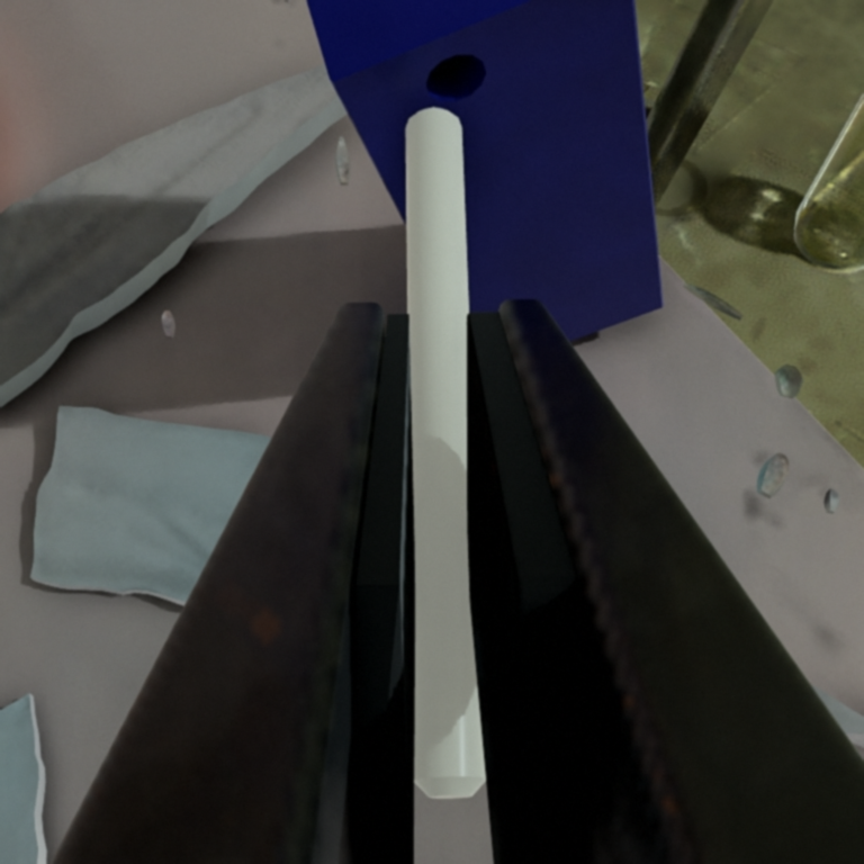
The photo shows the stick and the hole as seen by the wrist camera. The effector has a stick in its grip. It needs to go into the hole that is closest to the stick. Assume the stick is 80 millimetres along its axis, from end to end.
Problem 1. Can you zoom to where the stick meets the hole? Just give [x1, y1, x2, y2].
[230, 0, 580, 350]
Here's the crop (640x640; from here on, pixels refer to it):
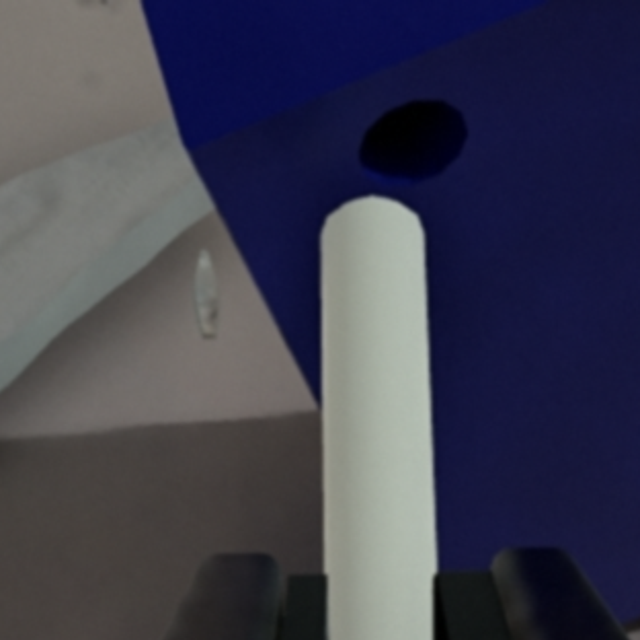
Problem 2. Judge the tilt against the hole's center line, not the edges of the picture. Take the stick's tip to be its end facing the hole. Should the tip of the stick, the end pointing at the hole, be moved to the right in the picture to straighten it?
No
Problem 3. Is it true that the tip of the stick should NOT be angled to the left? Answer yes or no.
no
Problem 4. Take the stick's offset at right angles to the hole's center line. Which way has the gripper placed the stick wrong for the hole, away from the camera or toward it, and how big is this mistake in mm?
Away from the camera, 1.0 mm.
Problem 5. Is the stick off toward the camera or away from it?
away
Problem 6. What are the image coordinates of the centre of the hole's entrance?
x=413, y=144
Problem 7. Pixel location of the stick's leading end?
x=371, y=216
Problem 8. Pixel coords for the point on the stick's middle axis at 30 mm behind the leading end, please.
x=381, y=599
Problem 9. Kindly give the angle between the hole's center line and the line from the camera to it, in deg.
48 degrees
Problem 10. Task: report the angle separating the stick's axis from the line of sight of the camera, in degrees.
49 degrees
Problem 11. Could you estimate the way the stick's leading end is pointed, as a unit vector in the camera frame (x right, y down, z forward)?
[-0.02, -0.91, 0.40]
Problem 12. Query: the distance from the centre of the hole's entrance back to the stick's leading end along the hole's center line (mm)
3.7 mm
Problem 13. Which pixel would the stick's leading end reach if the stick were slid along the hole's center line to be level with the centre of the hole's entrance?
x=358, y=176
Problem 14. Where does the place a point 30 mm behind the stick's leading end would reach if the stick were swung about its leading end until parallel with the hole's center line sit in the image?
x=497, y=580
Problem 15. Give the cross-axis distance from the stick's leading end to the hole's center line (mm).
4.4 mm
